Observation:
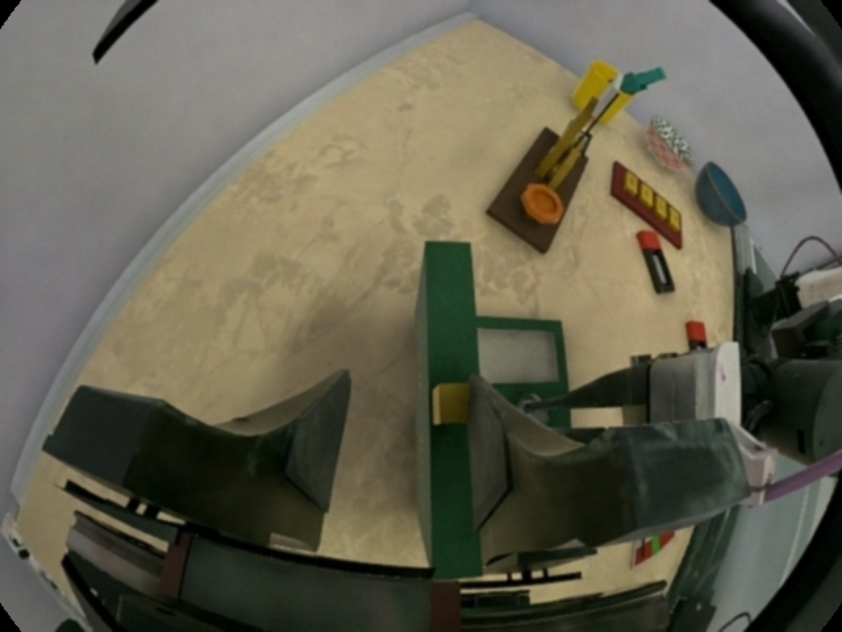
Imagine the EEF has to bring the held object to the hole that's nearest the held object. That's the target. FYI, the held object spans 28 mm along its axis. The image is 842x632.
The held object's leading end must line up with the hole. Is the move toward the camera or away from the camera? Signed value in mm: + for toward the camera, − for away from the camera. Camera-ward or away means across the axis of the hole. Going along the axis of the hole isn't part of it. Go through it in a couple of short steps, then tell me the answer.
Leading end at x=530, y=414, hole at x=531, y=410
Gap along the axis ≈ 11.6 mm
Pushed straight in, it lands at x=524, y=415
Its miss has a component of 8.3 px toward the camera
Scale that way ≈ 0.96 px/mm
Offset = 8.3 / 0.96 = 8.6 mm
Answer: -8.6
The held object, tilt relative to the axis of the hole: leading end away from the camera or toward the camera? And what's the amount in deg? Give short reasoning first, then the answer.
If it were straight, the held object would be seen about 31° from end-on
It's seen about 14° from end-on
Its rear end leans 31 - 14 = 17° toward the camera, so its leading end points away from the camera
Answer: 17 degrees away
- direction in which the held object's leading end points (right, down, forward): [0.06, 0.22, 0.97]
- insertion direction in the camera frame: [-0.23, 0.30, 0.93]
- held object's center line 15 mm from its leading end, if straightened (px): x=539, y=413
